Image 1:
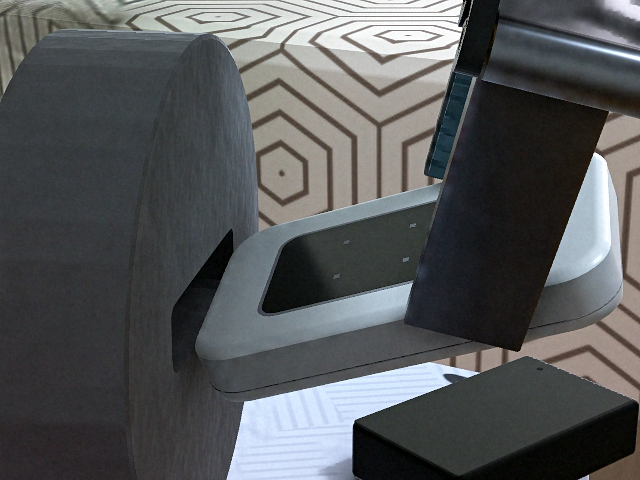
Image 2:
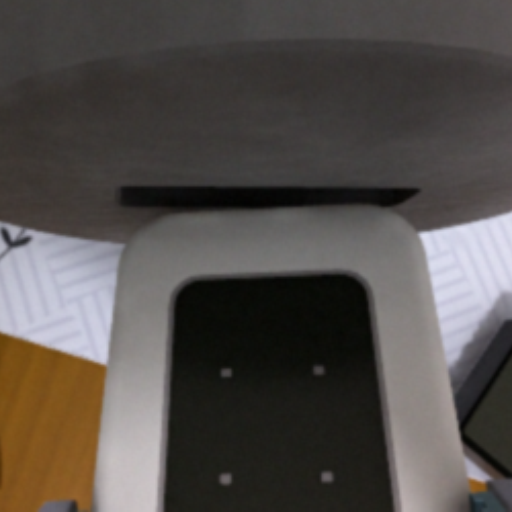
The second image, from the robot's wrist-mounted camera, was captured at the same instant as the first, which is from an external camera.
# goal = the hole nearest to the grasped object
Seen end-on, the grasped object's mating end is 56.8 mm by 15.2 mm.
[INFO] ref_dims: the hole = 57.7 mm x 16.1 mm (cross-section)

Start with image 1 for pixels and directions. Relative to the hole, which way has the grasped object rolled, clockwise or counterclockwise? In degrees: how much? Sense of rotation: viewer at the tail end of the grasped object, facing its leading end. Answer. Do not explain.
11 degrees counterclockwise
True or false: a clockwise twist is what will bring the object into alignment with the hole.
True
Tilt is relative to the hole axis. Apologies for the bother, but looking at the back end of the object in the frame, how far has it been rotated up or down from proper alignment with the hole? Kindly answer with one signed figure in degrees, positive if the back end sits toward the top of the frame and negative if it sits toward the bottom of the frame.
+16°
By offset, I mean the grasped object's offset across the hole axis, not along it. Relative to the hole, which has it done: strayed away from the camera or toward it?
away
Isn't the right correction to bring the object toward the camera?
Yes
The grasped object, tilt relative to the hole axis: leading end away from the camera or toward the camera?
Away
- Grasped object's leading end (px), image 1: (222, 317)
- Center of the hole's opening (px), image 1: (205, 296)
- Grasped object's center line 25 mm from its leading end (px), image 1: (321, 293)
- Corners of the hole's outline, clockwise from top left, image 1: (233, 224), (234, 285), (173, 379), (170, 309)
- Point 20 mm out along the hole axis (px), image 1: (290, 301)
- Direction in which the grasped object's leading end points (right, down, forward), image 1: [-0.92, 0.23, 0.31]
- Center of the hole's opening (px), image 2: (266, 197)
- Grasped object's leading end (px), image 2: (268, 222)
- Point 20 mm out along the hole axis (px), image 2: (269, 302)
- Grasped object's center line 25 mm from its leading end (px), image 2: (272, 341)
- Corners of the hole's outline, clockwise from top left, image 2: (109, 186), (426, 187), (394, 207), (117, 207)
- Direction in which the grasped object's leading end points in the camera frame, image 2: [0.00, -0.85, 0.52]
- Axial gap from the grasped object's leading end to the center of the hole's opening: 3.6 mm
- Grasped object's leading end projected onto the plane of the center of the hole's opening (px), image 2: (267, 204)
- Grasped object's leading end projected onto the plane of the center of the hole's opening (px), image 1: (207, 316)
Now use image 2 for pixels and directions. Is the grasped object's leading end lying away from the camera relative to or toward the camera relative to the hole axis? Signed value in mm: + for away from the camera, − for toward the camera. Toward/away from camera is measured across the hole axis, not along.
5.7
